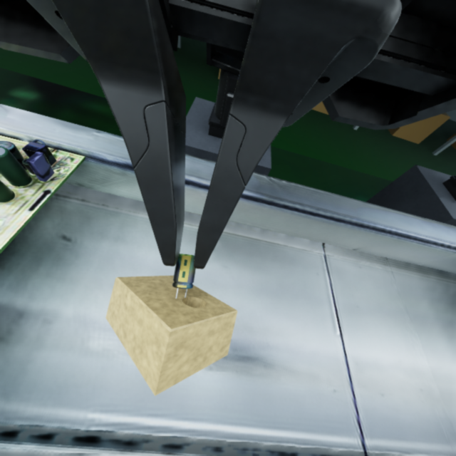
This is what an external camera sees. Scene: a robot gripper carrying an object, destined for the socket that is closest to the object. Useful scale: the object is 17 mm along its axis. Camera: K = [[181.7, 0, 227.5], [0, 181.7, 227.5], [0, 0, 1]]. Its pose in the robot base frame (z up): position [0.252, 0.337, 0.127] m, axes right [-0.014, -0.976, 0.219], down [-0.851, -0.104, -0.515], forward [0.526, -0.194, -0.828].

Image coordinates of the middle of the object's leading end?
[180, 298]
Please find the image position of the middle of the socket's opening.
[194, 302]
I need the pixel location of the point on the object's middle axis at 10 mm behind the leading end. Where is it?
[184, 272]
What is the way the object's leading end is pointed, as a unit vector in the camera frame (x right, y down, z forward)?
[-0.11, 0.97, -0.22]
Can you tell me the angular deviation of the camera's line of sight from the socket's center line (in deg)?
68
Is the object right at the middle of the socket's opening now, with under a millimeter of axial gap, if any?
Yes
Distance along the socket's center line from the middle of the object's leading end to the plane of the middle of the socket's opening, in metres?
0.0005 m
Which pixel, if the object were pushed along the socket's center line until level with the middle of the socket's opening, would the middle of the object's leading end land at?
[180, 299]
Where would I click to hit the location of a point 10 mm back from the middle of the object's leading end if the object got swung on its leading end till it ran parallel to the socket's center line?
[186, 273]
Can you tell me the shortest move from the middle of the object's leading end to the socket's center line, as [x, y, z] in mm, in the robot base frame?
[-0.8, -5.6, 0.0]
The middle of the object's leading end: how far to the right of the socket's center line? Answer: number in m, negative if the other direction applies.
-0.0057
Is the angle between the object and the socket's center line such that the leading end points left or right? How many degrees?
5 degrees right
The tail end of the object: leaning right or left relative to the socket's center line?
Left
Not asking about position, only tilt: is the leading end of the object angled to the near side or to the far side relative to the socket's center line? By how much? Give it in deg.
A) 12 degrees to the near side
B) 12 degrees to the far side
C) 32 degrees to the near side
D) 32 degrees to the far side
A
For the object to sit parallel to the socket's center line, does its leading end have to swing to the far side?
Yes
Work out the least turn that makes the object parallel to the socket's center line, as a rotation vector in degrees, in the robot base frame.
[1, -12, -4]
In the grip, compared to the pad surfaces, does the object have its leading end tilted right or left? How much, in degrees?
1 degree left
